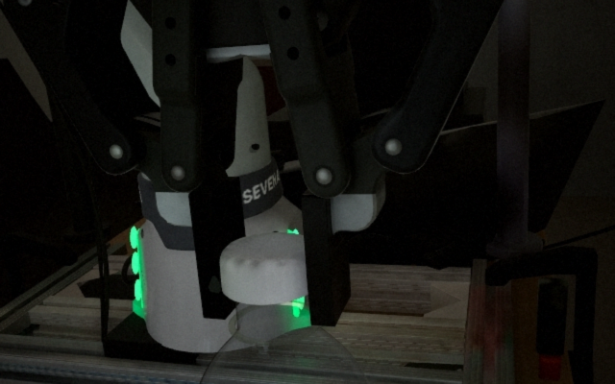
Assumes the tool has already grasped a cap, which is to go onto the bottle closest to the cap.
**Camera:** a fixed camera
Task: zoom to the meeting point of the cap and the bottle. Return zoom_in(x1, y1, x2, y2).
zoom_in(200, 190, 370, 360)
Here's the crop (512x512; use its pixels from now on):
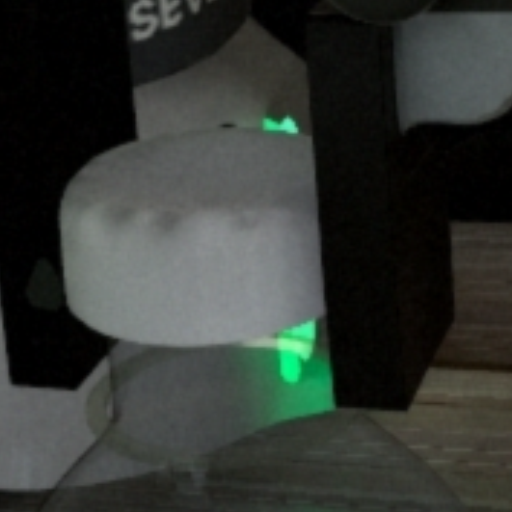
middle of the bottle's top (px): (218, 297)
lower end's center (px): (215, 283)
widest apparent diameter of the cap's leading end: 297 px
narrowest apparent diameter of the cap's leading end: 117 px
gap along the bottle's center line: 2.3 mm
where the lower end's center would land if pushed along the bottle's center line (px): (217, 306)
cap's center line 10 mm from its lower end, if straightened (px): (206, 186)
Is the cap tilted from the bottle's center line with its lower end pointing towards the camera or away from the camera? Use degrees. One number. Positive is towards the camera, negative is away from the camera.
1
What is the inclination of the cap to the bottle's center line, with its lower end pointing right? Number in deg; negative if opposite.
0
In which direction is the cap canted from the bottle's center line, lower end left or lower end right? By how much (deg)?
0°
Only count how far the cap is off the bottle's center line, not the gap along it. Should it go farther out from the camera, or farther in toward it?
Farther out from the camera, 1.9 mm.
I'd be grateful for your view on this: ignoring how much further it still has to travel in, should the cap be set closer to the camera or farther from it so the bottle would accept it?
farther
